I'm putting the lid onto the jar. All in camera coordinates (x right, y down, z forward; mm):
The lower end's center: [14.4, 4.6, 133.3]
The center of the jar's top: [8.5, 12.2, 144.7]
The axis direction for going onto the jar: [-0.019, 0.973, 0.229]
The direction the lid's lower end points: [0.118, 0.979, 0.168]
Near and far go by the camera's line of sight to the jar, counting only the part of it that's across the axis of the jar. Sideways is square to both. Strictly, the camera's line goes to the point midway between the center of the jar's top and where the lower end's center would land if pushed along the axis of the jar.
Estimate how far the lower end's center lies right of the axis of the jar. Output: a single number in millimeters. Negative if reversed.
+6.5

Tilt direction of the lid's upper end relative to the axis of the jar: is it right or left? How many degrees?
left, 8 deg

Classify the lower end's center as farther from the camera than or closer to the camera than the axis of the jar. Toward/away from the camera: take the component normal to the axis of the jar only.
closer

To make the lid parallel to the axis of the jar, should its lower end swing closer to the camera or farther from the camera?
farther
